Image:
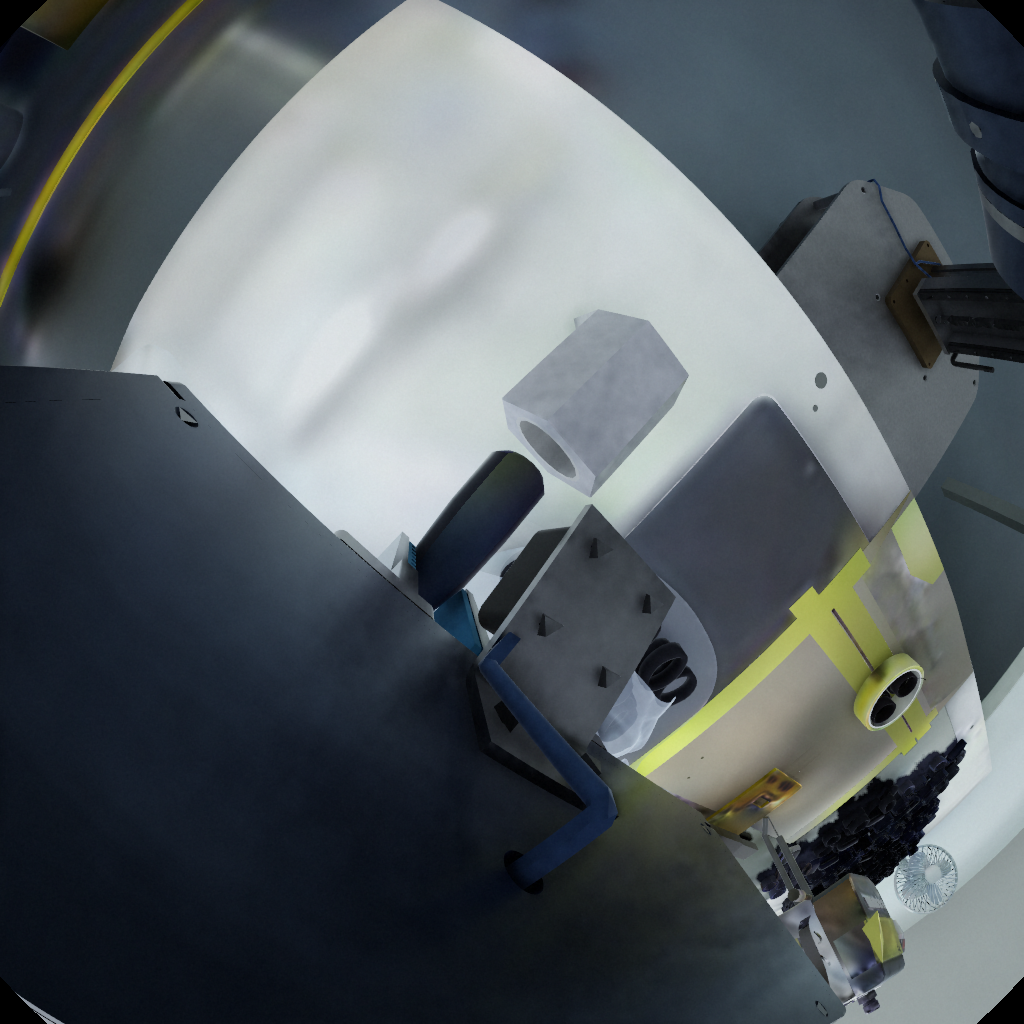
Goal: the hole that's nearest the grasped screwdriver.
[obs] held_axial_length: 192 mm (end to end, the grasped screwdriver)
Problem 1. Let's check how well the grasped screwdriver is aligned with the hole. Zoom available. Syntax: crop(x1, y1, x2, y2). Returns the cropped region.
crop(340, 350, 630, 640)
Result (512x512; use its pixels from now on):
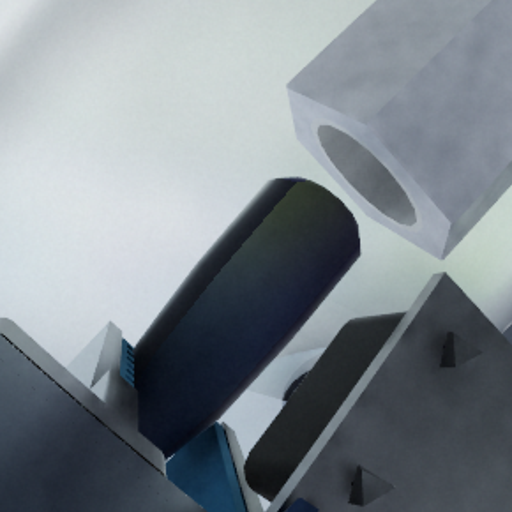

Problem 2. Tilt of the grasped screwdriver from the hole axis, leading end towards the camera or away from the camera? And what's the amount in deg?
12.5° away

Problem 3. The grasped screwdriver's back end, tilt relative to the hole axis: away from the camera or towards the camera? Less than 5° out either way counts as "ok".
Towards

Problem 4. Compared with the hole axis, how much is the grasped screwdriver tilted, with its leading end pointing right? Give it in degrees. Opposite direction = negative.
-4.2

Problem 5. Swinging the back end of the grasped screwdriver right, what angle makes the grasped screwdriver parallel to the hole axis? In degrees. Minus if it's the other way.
-4.2

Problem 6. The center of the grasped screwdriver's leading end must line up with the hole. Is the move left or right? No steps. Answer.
Right

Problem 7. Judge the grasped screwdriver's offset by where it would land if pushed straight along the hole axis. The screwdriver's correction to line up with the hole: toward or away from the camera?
Away

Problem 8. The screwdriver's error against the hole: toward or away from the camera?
Toward

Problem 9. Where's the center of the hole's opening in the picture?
(366, 176)

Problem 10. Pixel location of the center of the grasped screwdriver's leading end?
(324, 209)

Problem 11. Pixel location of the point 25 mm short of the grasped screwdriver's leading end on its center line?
(258, 289)

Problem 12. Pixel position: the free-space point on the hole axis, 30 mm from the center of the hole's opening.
(279, 265)

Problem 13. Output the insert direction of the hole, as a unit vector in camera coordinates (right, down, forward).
[0.69, -0.72, 0.13]

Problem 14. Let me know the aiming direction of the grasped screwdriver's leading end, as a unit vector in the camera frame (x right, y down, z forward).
[0.59, -0.73, 0.34]

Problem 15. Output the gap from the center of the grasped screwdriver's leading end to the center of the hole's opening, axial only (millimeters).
14

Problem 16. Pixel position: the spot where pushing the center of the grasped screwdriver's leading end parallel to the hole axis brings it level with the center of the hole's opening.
(365, 167)
